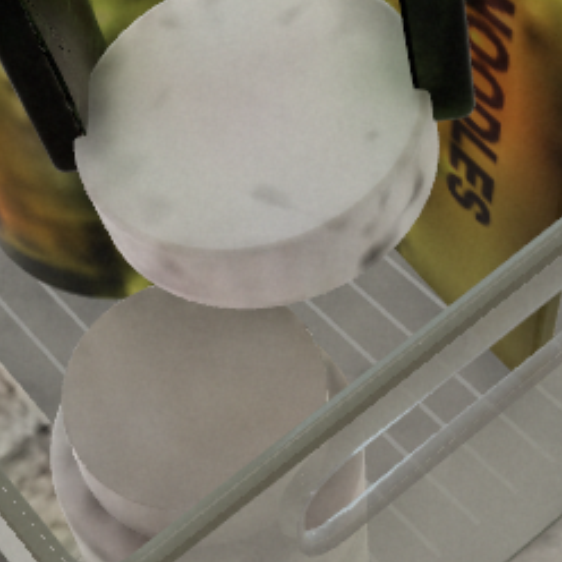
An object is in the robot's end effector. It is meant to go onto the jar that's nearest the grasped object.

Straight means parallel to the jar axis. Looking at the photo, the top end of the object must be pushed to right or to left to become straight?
right
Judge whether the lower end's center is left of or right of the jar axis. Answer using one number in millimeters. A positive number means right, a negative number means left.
16
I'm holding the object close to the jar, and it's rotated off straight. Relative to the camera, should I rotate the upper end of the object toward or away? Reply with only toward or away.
away
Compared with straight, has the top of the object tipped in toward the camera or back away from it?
It has tipped 2 degrees in toward the camera.
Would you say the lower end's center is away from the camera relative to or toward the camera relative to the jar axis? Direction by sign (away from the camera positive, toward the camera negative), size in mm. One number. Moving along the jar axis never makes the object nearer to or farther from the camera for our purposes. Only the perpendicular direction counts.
14
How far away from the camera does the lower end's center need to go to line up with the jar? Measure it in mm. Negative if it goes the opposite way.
-14
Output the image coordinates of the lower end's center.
x=264, y=161
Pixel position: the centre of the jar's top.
x=191, y=387
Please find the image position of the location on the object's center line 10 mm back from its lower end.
x=249, y=118
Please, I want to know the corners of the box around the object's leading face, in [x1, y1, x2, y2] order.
[101, 29, 439, 309]
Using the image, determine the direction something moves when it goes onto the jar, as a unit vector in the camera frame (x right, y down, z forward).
[0.16, 0.56, 0.81]
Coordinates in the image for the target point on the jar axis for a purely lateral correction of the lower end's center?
x=161, y=260
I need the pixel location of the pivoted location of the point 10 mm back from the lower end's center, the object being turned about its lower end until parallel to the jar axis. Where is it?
x=258, y=114
